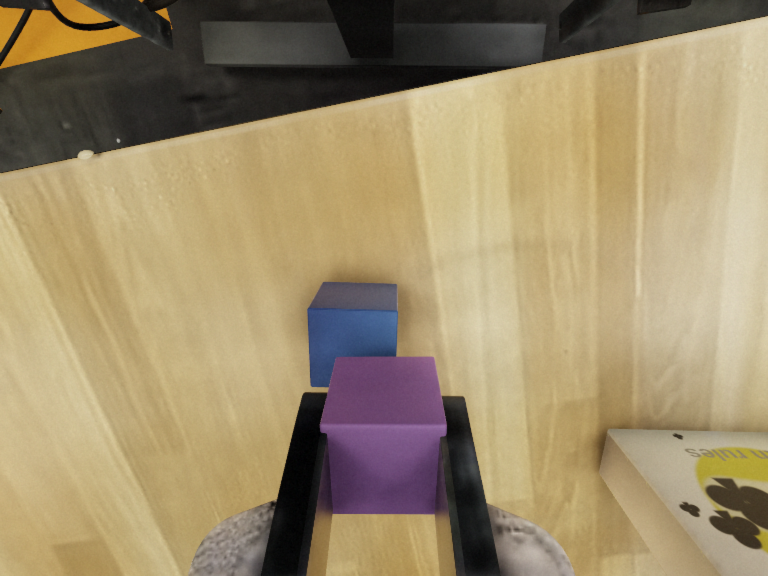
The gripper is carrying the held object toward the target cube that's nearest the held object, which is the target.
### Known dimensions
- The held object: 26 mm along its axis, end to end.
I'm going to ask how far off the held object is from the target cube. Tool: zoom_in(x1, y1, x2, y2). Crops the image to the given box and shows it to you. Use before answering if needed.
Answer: zoom_in(240, 290, 490, 540)
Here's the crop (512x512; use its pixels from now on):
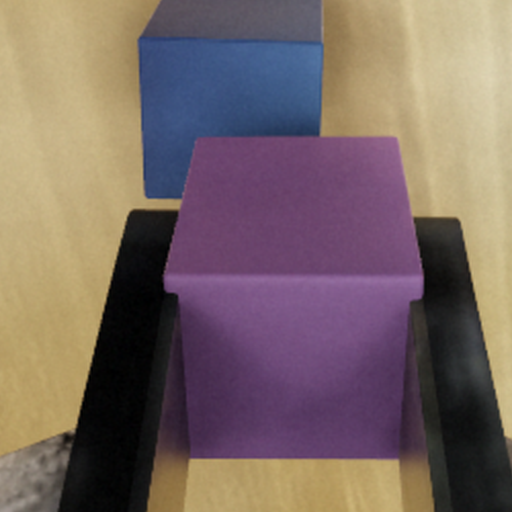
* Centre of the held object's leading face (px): (298, 216)
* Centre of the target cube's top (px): (230, 124)
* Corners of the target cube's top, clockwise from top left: (135, 36), (325, 42), (318, 207), (142, 201)
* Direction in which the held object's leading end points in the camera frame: [0.02, -0.38, 0.92]
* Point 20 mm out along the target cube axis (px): (213, 204)
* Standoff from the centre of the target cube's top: 10 mm
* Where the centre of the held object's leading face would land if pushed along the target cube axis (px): (299, 177)
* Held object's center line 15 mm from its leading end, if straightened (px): (295, 292)
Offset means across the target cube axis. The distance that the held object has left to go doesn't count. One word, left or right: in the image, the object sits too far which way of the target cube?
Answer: right
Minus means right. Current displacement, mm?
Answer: -11 mm
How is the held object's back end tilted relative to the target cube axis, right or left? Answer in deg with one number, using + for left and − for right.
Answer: -1
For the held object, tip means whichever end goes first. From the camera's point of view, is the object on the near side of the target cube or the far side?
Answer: The far side.
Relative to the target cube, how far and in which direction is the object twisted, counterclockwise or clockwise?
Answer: It's twisted 2° counterclockwise.
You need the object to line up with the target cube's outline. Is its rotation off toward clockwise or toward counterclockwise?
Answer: It's off toward counterclockwise.
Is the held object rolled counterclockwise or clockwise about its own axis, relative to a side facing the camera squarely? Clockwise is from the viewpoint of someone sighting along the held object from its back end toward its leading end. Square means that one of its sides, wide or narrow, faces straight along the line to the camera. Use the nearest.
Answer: Counterclockwise
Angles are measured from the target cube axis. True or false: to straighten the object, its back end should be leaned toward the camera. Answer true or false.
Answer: true
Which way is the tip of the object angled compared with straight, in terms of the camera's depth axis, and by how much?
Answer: Toward the camera, 4°
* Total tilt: 4°
